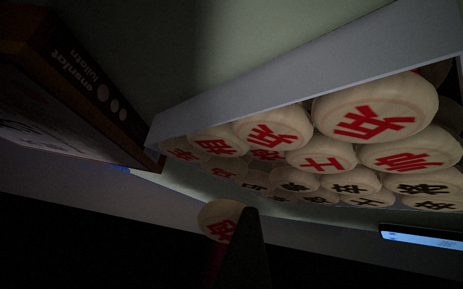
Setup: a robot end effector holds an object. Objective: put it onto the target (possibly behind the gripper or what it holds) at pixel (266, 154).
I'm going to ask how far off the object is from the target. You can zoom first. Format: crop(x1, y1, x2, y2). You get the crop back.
crop(170, 100, 340, 270)
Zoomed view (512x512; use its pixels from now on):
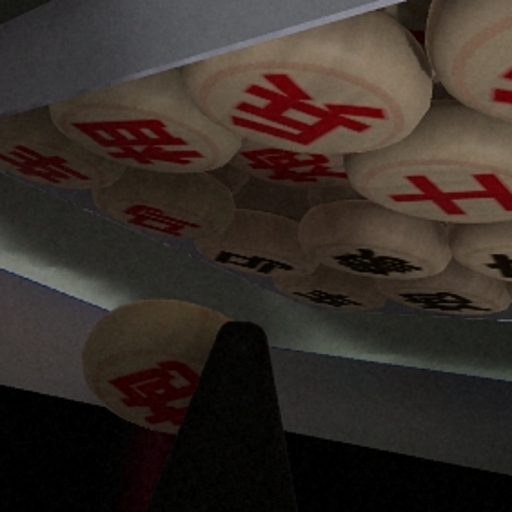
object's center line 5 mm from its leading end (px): (173, 376)
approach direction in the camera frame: [0.20, -0.90, 0.37]
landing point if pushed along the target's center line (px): (217, 155)
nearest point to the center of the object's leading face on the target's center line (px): (260, 362)
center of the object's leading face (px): (179, 346)
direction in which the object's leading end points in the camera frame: [0.17, -0.63, 0.76]
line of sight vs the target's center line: 69°

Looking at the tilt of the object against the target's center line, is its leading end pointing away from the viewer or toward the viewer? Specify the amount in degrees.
27° away

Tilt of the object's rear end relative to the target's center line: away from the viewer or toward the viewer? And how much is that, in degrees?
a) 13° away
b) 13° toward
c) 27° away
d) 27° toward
d
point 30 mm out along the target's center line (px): (261, 356)

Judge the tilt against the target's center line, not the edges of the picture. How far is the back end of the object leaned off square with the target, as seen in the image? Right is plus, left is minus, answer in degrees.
2°

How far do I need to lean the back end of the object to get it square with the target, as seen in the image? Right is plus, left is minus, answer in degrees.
-2°
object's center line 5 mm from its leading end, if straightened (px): (171, 381)
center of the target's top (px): (291, 164)

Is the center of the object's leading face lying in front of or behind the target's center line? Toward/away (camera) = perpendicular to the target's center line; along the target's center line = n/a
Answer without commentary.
behind

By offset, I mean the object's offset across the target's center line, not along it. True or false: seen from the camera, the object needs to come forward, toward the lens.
True
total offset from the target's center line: 12.1 mm
